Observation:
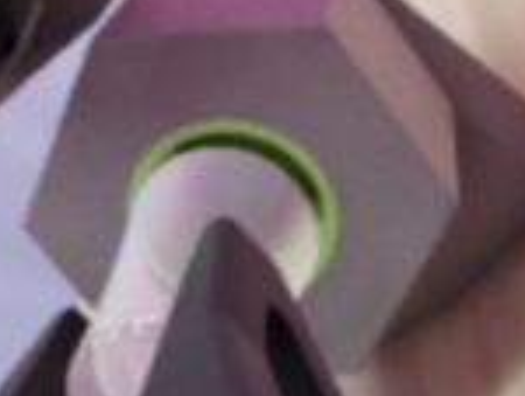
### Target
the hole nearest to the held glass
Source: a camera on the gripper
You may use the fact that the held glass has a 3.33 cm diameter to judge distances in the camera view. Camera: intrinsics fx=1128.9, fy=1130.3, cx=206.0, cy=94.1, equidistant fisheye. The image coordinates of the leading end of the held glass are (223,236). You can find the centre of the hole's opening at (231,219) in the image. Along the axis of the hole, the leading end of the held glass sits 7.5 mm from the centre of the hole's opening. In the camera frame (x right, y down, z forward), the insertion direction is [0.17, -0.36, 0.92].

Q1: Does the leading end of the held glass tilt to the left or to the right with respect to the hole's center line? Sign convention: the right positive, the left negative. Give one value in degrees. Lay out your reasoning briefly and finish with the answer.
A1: Leading end at (223,236)
10 mm back along its center line: (212,261)
If it were straight, that would be at (214,264)
The difference has a component of 2.4 px to the left
At about 6.03 px/mm, that's 2.4 / 6.03 = 0.4 mm
Its tail end leans asin(0.4 / 10) = 2° that way, so its leading end points to the right
Final answer: 2
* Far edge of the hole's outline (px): (206,294)
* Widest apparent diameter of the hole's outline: 188 px
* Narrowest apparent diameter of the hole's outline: 164 px
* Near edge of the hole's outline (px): (257,137)
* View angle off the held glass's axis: 27°
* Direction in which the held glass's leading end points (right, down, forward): [0.19, -0.31, 0.93]
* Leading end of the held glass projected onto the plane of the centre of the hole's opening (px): (230,216)
